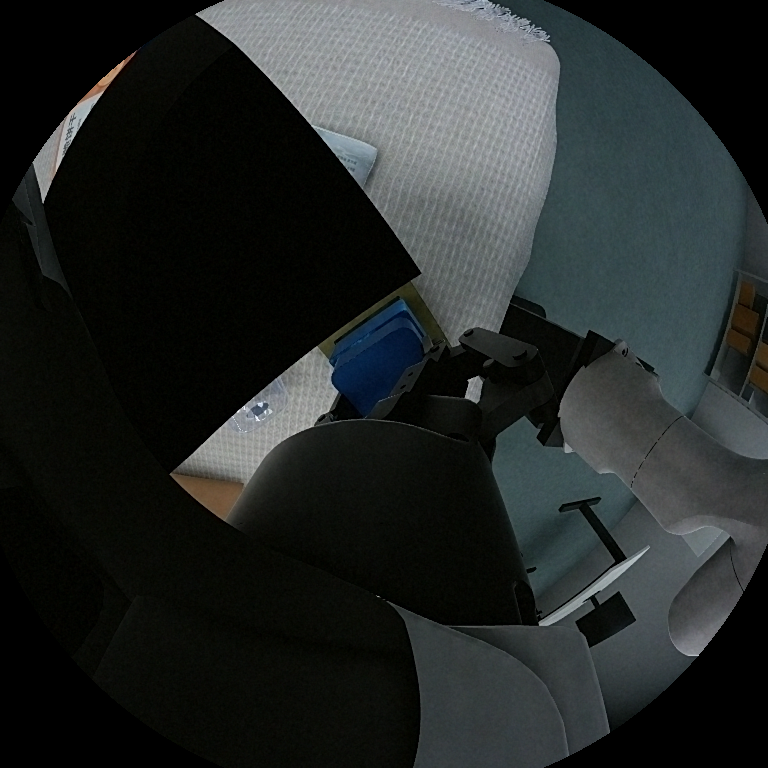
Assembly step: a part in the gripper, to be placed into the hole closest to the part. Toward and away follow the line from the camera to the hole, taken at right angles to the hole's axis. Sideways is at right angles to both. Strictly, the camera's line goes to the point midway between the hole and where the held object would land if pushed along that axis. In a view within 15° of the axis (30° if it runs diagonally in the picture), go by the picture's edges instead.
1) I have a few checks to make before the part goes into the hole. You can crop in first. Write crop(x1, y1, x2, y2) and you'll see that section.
crop(310, 230, 490, 410)
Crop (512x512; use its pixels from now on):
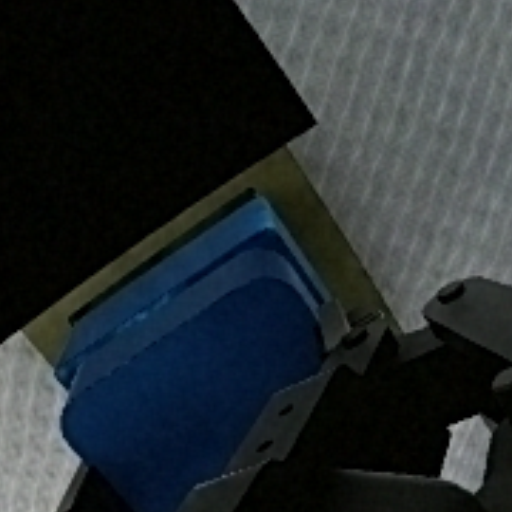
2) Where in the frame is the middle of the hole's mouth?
(221, 337)
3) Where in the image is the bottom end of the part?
(230, 348)
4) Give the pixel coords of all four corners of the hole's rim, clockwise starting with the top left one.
(65, 319), (251, 185), (364, 356), (194, 472)
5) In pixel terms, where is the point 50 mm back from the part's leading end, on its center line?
(236, 430)
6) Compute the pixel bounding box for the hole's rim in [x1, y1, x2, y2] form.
[65, 185, 364, 472]
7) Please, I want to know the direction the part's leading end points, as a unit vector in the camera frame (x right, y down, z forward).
[0.00, -0.47, 0.88]
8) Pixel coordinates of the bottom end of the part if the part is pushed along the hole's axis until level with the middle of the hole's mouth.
(224, 335)
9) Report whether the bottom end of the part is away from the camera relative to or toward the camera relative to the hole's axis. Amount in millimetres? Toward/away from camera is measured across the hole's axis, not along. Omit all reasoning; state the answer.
0.0 mm
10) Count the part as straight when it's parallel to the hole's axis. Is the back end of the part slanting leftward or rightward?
It slants leftward.
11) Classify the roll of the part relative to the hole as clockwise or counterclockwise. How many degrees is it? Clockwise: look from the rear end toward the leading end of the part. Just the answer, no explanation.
Counterclockwise, 1 degree
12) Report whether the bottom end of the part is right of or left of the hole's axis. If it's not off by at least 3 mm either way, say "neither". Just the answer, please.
neither
